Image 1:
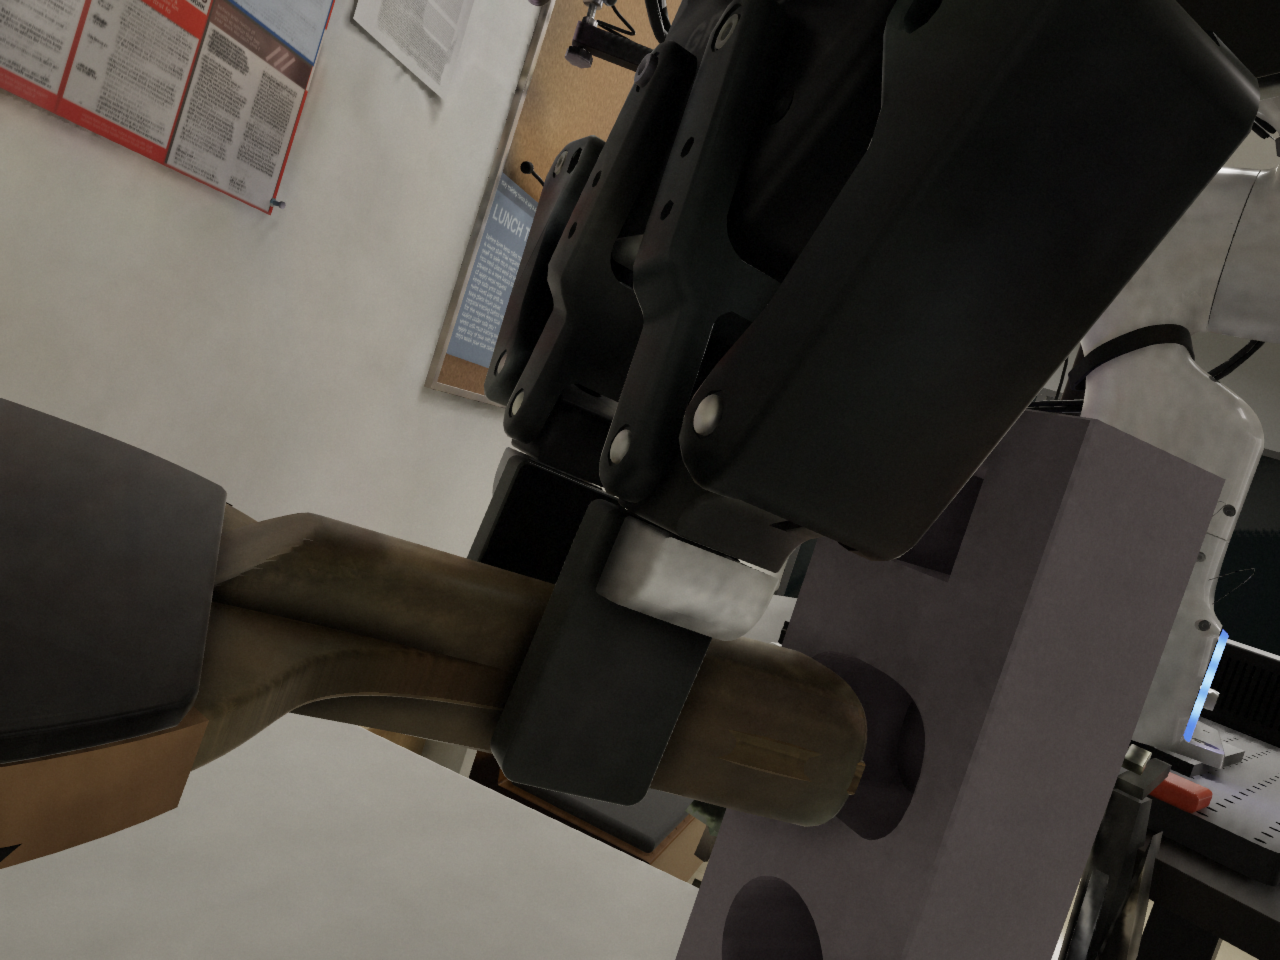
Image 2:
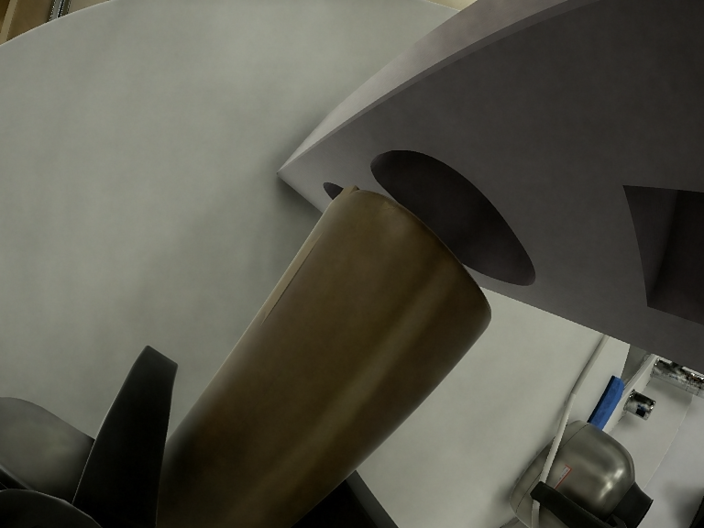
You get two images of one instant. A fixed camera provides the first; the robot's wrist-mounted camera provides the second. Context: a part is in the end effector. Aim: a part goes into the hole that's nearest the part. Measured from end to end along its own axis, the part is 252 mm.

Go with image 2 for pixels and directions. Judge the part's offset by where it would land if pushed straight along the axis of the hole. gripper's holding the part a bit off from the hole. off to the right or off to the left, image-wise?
to the left
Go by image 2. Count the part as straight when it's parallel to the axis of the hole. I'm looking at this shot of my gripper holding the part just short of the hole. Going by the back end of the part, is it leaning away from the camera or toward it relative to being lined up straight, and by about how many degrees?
Toward the camera, 4°
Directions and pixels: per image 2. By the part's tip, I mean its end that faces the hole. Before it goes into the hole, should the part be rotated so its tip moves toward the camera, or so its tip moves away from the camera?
It should be rotated so its tip moves toward the camera.
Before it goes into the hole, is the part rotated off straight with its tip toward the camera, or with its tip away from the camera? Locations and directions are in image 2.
It's rotated with its tip away from the camera.
